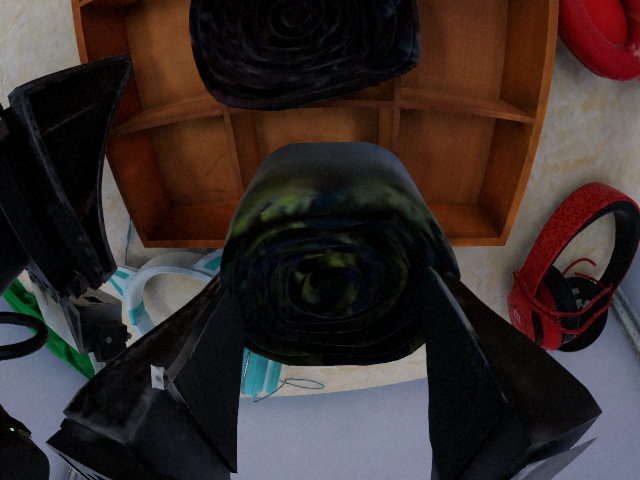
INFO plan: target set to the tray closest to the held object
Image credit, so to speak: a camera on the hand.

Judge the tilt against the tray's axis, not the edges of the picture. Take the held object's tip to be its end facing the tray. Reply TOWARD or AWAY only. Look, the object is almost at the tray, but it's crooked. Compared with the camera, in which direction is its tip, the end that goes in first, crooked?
AWAY

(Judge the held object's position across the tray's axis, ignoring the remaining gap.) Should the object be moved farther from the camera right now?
No

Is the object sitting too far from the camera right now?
Yes

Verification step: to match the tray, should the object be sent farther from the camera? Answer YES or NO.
NO

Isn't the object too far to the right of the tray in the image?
Yes

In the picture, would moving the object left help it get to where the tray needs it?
Yes

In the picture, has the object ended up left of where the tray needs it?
No
